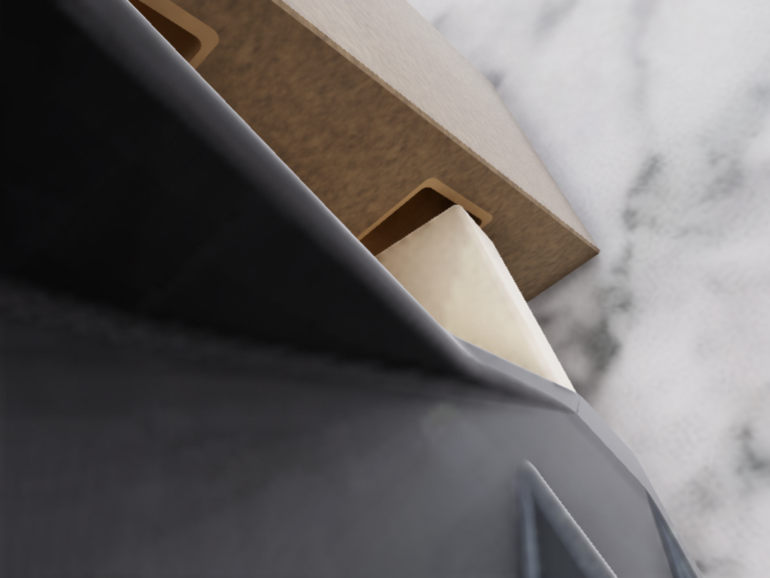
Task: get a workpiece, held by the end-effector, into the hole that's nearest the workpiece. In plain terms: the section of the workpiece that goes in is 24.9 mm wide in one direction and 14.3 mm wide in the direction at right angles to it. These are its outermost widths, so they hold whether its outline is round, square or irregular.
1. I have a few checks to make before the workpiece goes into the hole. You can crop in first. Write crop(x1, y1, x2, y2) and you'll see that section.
crop(200, 90, 570, 460)
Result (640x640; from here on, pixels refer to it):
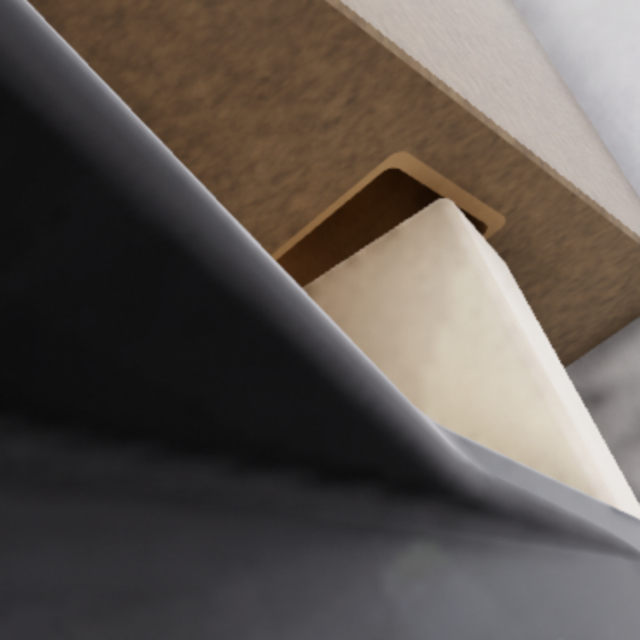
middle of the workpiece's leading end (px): [355, 304]
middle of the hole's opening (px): [328, 290]
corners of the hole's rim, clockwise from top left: [162, 354], [392, 163], [491, 228], [278, 392]
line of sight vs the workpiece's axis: 58 degrees
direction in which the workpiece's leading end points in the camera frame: [-0.34, -0.79, 0.52]
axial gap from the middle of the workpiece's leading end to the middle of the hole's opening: 2 mm
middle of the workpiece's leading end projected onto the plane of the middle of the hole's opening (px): [346, 284]
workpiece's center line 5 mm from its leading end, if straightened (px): [375, 350]
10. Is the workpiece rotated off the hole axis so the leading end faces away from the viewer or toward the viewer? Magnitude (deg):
away, 1 degree
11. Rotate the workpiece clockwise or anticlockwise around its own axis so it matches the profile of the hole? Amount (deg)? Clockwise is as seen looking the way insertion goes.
anticlockwise, 10 degrees
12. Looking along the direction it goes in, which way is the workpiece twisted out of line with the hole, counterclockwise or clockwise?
It's twisted 10° clockwise out of line.
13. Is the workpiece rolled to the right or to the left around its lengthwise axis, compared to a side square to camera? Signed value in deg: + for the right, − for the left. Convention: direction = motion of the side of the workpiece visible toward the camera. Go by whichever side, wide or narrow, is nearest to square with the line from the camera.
-14
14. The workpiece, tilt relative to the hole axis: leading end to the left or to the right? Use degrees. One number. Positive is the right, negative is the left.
0
